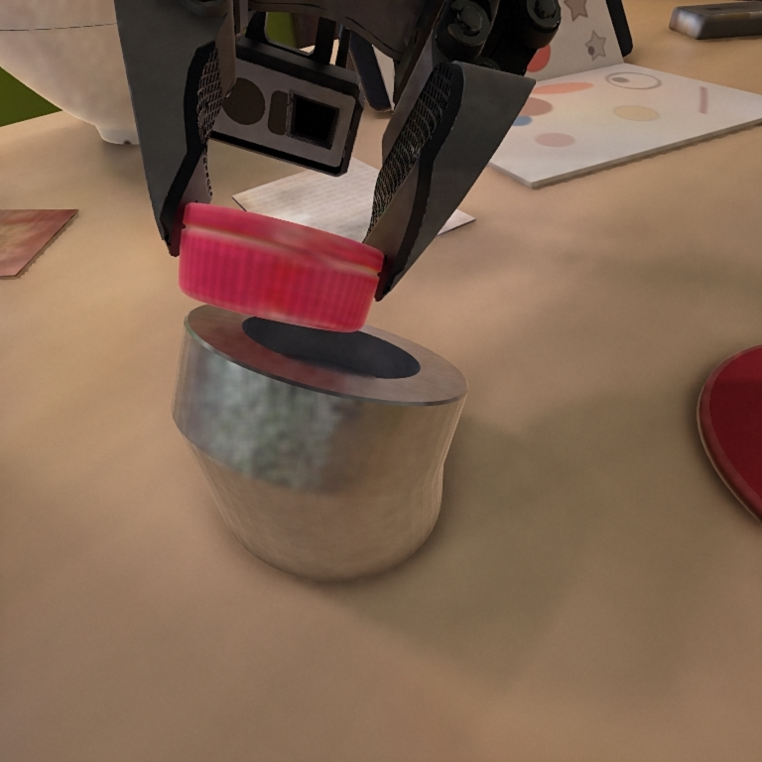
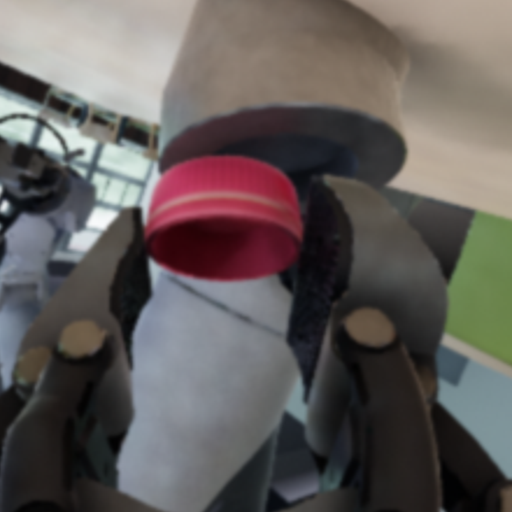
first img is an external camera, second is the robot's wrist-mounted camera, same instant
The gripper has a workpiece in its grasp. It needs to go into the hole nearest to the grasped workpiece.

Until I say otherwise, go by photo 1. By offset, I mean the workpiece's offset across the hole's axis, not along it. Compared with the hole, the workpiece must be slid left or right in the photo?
Right
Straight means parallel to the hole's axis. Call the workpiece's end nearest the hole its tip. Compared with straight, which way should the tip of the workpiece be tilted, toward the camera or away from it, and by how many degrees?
Away from the camera, 8°
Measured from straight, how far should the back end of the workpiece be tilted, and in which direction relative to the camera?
8°, toward the camera
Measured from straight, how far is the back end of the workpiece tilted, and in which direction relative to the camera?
8°, away from the camera
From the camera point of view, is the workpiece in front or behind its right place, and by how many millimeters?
In front, 4.6 mm
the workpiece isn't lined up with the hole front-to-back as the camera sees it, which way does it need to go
back, away from the camera
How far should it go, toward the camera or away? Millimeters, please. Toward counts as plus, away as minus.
-4.6 mm
